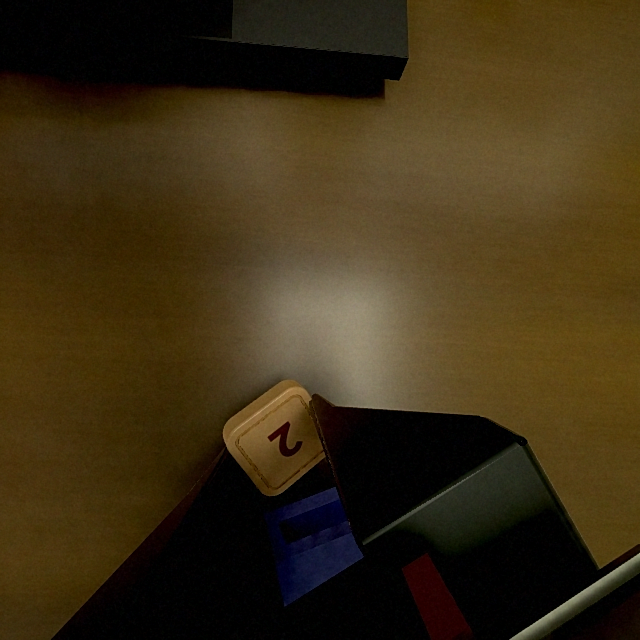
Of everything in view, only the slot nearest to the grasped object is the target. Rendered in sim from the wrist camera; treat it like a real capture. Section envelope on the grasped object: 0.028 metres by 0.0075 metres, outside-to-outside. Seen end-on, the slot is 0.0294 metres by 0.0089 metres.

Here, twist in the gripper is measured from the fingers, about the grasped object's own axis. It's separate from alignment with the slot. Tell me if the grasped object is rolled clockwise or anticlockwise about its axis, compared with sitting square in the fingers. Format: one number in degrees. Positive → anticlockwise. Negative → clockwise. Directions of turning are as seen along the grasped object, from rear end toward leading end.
13
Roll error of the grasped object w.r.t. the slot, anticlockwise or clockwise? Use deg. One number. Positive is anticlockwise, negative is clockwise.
13
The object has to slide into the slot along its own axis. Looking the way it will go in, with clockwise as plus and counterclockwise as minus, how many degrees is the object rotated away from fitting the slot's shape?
-13°
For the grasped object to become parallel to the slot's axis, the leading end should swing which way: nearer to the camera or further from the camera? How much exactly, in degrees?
nearer, 1°
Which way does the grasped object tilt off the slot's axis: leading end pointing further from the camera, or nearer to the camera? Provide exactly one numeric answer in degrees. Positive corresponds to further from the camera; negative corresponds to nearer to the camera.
1
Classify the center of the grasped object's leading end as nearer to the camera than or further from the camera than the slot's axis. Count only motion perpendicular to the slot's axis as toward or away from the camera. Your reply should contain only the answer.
further
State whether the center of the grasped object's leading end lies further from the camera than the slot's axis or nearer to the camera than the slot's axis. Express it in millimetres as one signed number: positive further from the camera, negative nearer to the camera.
8.3
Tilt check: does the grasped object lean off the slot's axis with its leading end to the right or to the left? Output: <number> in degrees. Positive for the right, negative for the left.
14
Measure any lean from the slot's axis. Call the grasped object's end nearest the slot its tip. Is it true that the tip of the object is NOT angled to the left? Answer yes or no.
yes
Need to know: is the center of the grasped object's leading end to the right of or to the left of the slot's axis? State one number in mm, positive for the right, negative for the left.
-1.9
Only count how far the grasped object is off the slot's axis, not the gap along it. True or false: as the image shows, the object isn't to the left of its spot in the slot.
False
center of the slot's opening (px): (324, 516)
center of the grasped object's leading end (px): (302, 467)
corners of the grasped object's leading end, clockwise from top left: (267, 486), (326, 437), (336, 448), (274, 500)
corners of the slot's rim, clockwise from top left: (278, 522), (362, 490), (372, 510), (281, 546)
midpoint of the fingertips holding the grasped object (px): (294, 455)
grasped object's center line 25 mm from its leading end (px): (263, 411)
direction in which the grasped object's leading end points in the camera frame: [0.45, 0.82, 0.35]
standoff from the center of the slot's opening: 13.9 mm
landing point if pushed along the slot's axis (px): (312, 500)
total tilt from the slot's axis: 14°
